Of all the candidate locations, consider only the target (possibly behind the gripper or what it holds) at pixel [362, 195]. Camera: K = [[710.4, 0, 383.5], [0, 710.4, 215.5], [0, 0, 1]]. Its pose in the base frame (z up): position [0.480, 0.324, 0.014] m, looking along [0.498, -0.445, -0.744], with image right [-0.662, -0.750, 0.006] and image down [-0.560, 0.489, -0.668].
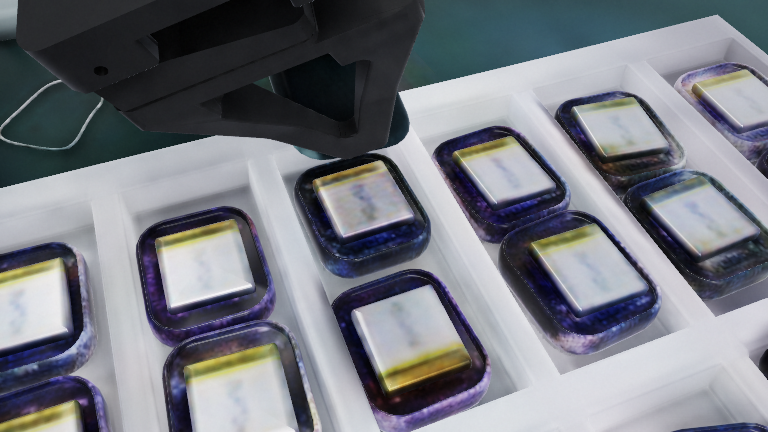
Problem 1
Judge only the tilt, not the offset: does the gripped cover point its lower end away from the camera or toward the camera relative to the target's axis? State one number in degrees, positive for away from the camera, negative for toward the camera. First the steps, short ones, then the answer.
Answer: If it were straight, the gripped cover would be seen about 52° from end-on
It's seen about 40° from end-on
Its back end leans 52 - 40 = 12° toward the camera, so its lower end points away from the camera
So: +12

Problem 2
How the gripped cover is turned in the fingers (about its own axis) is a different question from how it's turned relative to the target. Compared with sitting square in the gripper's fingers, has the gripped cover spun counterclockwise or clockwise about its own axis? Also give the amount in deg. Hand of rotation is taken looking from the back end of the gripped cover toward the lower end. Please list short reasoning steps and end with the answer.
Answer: Across its lower end, its midline runs from (278, 106) to (394, 85)
Square in the fingers, that would run from (276, 100) to (396, 91)
So it's rolled about 7° counterclockwise
So: counterclockwise, 7°

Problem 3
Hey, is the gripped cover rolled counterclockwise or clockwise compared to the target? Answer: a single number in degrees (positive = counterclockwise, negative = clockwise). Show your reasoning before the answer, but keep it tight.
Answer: Across its lower end, its midline runs from (278, 106) to (394, 85)
Matched to the target, that would run from (279, 109) to (393, 82)
So it's rolled about 3° clockwise
So: -3

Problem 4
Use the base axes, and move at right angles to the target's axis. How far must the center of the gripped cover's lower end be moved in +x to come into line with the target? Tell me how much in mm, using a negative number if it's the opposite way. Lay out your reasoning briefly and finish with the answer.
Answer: Move right ≈ 6.8 mm, along [-0.62, -0.79, 0.00]
Move away from the camera ≈ -13.5 mm, along [0.79, -0.62, 0.00]
x: 6.8 × -0.62 + -13.5 × 0.79 = -14.9 mm
So: -14.9

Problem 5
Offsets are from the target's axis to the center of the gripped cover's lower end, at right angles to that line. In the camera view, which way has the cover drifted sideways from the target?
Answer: To the left

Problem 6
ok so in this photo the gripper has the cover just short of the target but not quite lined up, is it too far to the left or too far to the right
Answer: too far to the left

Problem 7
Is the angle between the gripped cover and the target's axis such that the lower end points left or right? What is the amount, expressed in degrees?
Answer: left, 6°

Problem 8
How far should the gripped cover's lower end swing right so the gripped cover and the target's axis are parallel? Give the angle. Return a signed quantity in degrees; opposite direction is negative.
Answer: +6

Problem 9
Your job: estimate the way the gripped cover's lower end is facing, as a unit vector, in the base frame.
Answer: [0.23, -0.04, -0.97]

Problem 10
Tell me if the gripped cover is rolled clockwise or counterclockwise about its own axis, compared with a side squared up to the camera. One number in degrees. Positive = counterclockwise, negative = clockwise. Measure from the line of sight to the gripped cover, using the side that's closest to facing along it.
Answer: +22

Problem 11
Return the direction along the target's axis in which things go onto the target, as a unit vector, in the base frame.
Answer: [0.00, 0.00, -1.00]

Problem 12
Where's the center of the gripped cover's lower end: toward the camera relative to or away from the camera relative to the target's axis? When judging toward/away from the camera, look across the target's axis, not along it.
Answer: away

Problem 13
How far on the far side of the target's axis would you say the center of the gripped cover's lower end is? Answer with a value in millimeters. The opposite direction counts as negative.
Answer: +13.5

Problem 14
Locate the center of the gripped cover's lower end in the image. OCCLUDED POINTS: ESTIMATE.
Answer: (337, 95)

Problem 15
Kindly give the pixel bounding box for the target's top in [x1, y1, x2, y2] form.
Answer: [310, 157, 416, 237]

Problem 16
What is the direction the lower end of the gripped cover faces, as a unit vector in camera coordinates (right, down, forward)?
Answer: [-0.12, 0.50, 0.86]

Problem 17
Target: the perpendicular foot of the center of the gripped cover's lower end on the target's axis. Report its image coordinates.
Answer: (360, 122)

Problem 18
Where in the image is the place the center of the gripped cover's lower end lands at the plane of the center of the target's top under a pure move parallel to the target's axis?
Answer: (341, 168)
